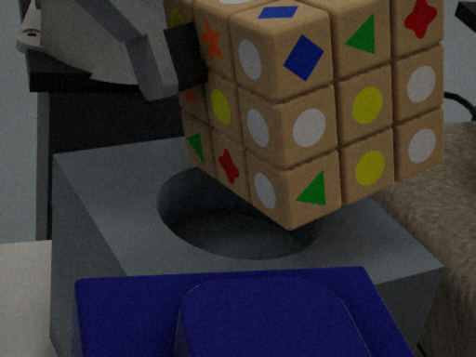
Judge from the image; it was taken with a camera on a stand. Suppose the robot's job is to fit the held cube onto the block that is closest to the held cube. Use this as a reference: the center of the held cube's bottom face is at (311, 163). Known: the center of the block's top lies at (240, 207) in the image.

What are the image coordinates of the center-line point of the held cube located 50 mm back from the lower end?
(298, 5)
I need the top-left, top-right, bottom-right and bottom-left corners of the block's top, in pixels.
(52, 153), (290, 121), (446, 267), (164, 338)
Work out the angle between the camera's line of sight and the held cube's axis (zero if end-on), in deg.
62°
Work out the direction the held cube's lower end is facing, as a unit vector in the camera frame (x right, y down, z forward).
[0.11, 0.87, 0.48]
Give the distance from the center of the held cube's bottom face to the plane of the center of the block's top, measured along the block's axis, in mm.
17 mm
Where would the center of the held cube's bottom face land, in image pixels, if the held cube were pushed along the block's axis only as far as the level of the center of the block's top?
(301, 208)
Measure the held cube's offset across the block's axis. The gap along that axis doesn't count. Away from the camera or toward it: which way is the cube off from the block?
away
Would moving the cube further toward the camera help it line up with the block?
Yes
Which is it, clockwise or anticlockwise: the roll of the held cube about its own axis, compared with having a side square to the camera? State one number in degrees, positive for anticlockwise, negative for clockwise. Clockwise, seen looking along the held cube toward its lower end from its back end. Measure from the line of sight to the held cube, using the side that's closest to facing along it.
34
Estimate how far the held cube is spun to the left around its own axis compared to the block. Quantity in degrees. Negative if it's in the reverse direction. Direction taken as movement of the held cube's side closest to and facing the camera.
-4
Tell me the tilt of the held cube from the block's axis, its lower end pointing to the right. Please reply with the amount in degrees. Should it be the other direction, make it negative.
15
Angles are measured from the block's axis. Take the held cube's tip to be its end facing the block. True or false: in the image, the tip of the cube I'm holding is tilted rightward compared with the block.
True
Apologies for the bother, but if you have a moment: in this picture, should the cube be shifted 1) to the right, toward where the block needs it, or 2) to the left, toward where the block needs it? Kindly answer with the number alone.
2
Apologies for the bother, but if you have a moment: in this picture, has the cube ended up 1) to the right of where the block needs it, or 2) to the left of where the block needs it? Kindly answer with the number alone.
1
